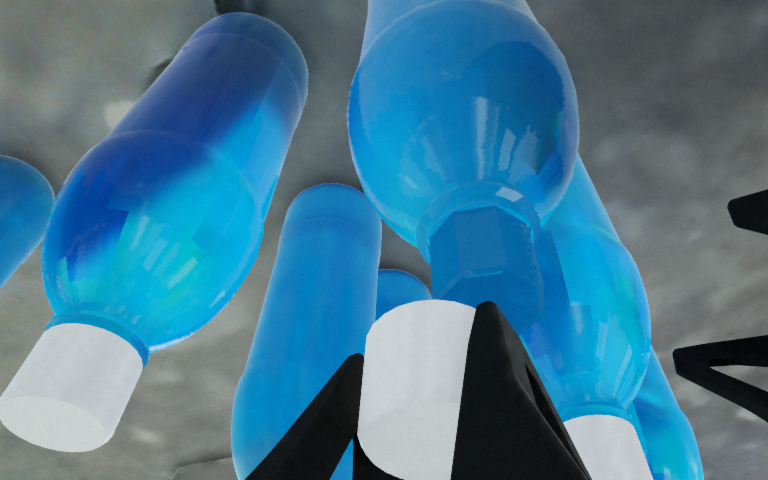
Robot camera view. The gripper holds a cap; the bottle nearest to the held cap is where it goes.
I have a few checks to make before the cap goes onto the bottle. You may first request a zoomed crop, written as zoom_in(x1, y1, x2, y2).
zoom_in(260, 140, 600, 480)
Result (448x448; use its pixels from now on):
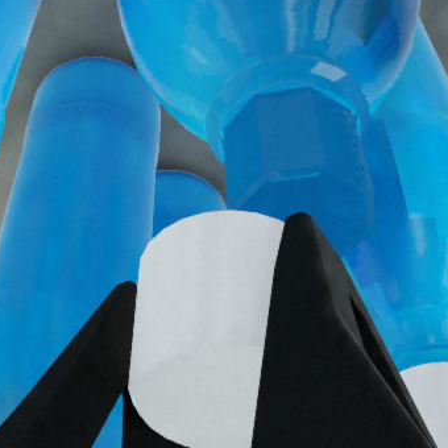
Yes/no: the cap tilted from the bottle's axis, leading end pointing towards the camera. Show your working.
Leading end at [228, 274]
20 mm back along its center line: [232, 379]
If it were straight, that would be at [233, 381]
The difference has a component of 2.2 px towards the camera
At about 3.7 px/mm, that's 2.2 / 3.7 = 0.6 mm
Its back end leans asin(0.6 / 20) = 2° that way, so its leading end points away from the camera
Answer: no
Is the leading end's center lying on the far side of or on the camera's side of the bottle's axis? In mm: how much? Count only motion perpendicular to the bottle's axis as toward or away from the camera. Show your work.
Leading end at [228, 274], bottle at [302, 220]
Gap along the axis ≈ 4.4 mm
Pushed straight on, it lands at [227, 255]
Its miss has a component of 28.7 px away from the camera
Scale that way ≈ 3.92 px/mm
Offset = 28.7 / 3.92 = 7.3 mm
Answer: far side, 7.3 mm
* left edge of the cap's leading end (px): [140, 281]
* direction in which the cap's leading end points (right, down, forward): [0.04, -0.62, 0.79]
